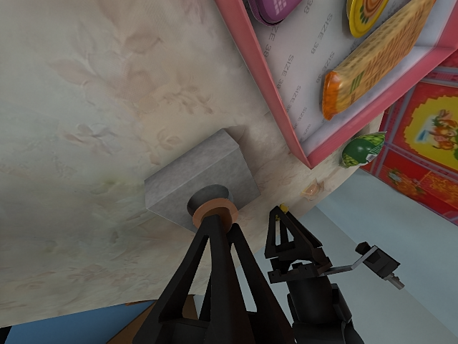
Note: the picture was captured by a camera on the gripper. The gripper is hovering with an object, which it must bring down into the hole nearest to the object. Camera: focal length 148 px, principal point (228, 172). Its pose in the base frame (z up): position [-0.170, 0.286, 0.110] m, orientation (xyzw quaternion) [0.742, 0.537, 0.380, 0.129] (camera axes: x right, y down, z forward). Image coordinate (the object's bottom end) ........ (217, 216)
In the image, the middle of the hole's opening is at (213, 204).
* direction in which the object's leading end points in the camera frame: [-0.37, -0.57, 0.73]
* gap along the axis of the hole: 7.6 mm
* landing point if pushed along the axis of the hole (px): (214, 209)
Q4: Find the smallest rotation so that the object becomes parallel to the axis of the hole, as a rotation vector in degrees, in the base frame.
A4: [-3, 4, 0]
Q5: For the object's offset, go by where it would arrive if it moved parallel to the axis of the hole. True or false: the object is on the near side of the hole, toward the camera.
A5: False
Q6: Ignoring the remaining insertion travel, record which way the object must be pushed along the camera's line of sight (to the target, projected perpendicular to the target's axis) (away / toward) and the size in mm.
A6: Toward, 9.2 mm
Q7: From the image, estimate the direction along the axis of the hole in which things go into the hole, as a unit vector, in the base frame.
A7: [0.00, 0.00, -1.00]
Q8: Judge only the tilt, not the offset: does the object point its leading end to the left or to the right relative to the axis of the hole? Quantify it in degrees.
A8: right, 3 degrees
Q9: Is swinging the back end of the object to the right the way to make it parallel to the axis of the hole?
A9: yes
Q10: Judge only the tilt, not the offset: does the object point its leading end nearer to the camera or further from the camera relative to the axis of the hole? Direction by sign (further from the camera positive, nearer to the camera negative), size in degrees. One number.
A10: 4
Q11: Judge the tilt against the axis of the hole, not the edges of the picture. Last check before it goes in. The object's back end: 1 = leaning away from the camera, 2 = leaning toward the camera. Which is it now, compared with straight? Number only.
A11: 2
